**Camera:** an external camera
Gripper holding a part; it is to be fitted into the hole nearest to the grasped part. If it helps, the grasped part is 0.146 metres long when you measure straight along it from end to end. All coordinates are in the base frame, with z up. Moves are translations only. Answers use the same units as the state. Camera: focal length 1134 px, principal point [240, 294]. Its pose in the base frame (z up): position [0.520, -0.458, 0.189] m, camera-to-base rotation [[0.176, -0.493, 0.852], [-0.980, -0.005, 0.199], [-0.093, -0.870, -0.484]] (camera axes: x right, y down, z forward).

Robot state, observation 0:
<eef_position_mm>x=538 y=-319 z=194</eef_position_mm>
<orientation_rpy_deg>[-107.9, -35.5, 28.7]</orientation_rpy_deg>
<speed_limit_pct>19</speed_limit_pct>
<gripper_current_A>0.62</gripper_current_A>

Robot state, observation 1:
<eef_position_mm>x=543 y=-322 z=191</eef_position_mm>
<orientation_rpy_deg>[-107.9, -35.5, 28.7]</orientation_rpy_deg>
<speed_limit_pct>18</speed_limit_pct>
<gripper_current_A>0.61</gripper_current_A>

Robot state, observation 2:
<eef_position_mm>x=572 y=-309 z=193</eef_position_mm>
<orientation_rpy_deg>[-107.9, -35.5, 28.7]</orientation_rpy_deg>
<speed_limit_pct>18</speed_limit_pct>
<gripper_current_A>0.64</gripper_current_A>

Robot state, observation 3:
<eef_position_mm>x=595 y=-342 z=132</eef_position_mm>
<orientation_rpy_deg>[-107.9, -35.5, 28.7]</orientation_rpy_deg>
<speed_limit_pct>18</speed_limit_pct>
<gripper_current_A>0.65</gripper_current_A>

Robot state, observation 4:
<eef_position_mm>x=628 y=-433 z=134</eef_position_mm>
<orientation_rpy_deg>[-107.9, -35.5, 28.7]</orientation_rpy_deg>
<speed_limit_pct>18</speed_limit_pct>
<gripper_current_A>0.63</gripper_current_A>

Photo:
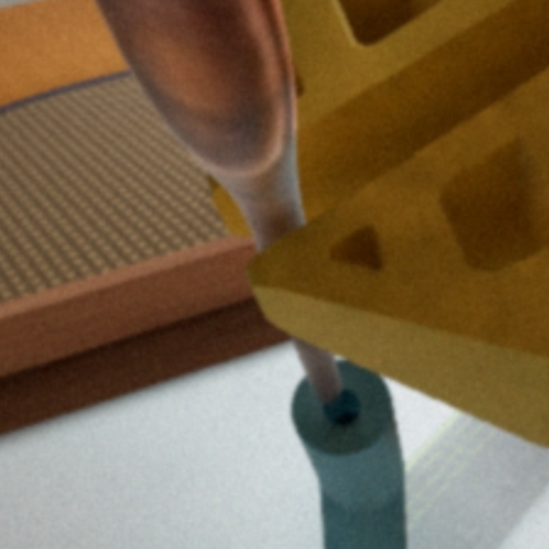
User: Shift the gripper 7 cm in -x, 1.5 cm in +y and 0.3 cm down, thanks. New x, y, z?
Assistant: x=558 y=-418 z=131

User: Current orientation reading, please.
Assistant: [-107.9, -35.5, 28.7]

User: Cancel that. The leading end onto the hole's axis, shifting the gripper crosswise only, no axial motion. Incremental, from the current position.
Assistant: x=-2 y=-2 z=-1
